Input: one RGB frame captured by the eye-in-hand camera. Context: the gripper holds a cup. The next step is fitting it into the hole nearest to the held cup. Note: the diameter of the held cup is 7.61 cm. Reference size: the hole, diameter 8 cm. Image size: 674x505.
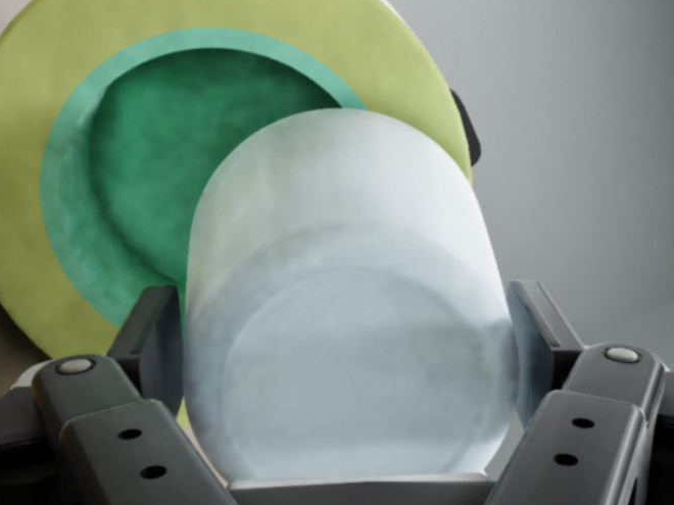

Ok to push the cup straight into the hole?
Not yet. Tilt the cup's rear end 6.8° away from the camera, pivoting on its leading end. Move the cup 30.4 mm left and 9.8 mm towards the camera. Then guide it straight in.
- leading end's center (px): (339, 257)
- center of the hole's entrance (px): (221, 208)
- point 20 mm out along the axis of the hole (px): (214, 237)
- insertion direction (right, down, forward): [-0.08, -0.42, 0.91]
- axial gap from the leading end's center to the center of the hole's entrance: 4.7 mm
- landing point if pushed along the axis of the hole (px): (338, 250)
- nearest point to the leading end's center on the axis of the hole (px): (220, 215)
